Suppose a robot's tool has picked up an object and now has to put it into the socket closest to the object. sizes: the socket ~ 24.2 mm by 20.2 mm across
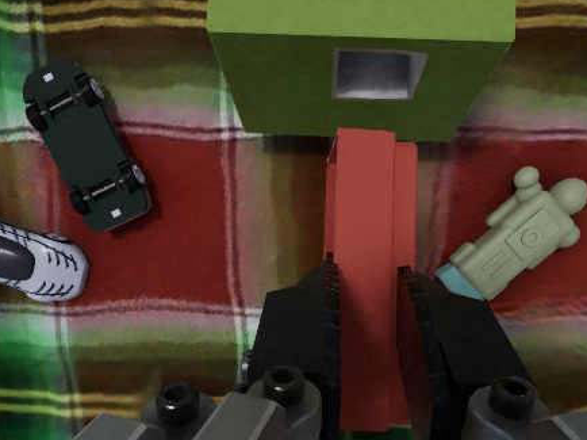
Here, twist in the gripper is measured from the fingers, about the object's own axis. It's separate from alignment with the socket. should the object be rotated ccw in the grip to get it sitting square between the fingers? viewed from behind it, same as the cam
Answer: yes
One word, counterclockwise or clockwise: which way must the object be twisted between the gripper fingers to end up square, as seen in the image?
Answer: counterclockwise
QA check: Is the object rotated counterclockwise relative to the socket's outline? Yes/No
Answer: No
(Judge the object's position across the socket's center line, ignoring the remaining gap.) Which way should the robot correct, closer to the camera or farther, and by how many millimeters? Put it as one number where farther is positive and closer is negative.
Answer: +5.6 mm
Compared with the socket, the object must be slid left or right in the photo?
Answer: Right
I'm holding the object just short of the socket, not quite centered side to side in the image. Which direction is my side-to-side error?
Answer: Leftward.
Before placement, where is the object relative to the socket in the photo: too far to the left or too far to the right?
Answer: It's too far to the left.
